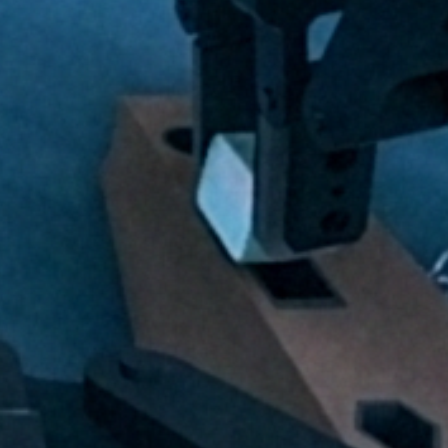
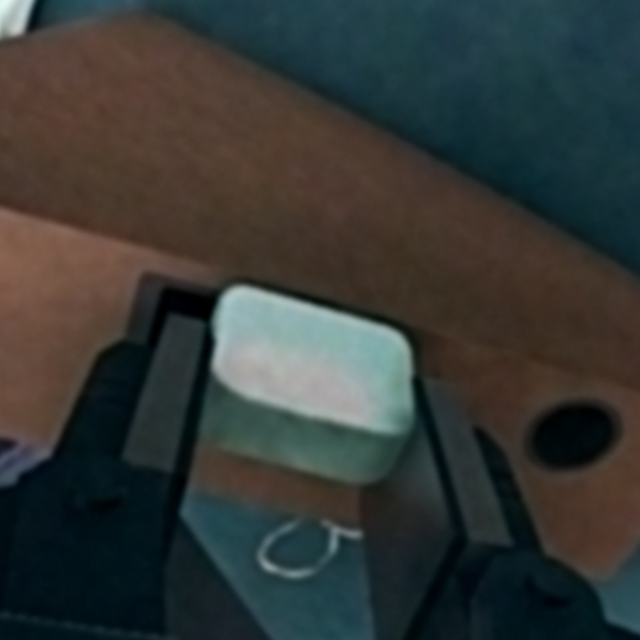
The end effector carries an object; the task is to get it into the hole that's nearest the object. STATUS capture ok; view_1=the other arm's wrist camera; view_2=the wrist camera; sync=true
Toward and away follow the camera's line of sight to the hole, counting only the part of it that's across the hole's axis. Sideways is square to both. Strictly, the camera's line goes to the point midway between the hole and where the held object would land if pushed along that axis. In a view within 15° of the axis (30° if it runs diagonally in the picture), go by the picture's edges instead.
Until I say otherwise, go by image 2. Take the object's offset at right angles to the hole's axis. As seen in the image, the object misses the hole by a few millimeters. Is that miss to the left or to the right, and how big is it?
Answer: To the right, 7.5 mm
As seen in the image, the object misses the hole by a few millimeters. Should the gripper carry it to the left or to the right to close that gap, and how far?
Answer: To the left, 7.5 mm
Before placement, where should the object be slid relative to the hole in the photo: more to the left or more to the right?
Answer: It should be slid more to the left.
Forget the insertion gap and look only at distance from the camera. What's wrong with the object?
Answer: Too close to the camera.
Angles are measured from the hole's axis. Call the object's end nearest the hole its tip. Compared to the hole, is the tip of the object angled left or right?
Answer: Right.
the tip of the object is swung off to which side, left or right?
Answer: right
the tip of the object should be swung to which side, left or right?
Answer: left
